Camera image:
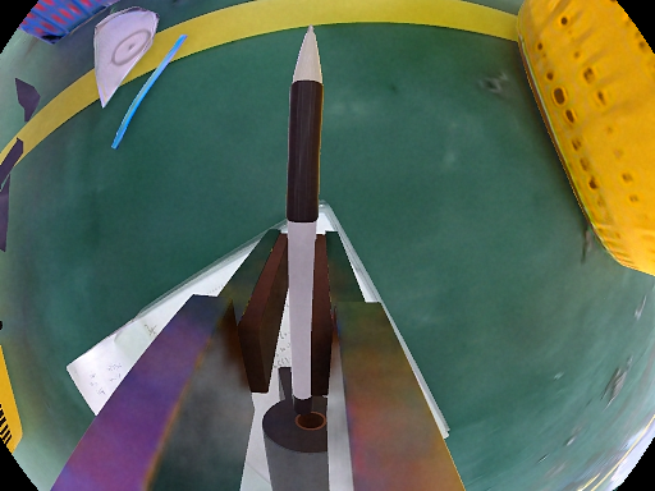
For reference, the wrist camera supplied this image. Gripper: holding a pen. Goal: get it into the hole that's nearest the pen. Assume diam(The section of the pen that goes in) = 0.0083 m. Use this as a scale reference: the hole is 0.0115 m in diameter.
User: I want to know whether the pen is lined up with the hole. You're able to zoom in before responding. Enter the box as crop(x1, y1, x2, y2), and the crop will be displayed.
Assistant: crop(220, 340, 350, 470)
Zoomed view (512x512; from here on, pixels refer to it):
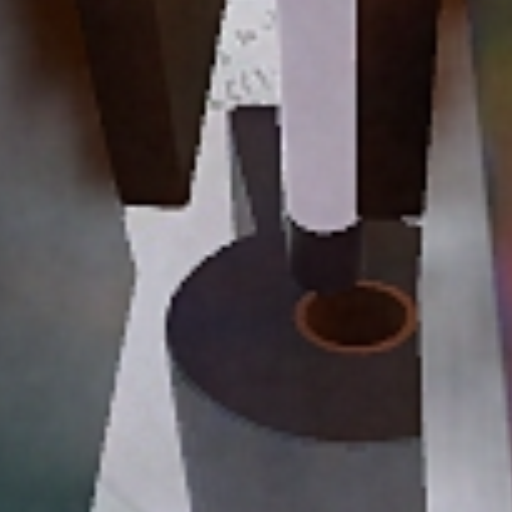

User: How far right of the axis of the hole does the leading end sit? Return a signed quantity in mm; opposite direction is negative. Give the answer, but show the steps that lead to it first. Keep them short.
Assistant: Leading end at [326, 271], hole at [356, 315]
Gap along the axis ≈ 7.0 mm
Pushed straight in, it lands at [327, 317]
Its miss has a component of 28.3 px left
Scale that way ≈ 9.0 px/mm
Offset = 28.3 / 9.0 = 3.1 mm
=> -3.1

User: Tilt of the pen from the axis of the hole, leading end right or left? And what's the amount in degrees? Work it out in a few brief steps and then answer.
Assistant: Leading end at [326, 271]
30 mm back along its center line: [321, 77]
If it were straight, that would be at [322, 30]
The difference has a component of 0.4 px right
At about 10.59 px/mm, that's 0.4 / 10.59 = 0.0 mm
Its back end leans asin(0.0 / 30) = 0° that way
=> 0°

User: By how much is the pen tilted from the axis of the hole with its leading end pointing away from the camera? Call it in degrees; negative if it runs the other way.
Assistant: 16

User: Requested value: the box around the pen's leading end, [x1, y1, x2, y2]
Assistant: [288, 243, 364, 300]

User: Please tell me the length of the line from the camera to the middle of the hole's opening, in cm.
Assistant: 12.3 cm

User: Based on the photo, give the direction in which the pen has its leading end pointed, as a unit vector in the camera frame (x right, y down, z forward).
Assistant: [-0.04, 0.96, 0.29]

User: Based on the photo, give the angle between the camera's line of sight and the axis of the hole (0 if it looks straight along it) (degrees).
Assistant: 50°
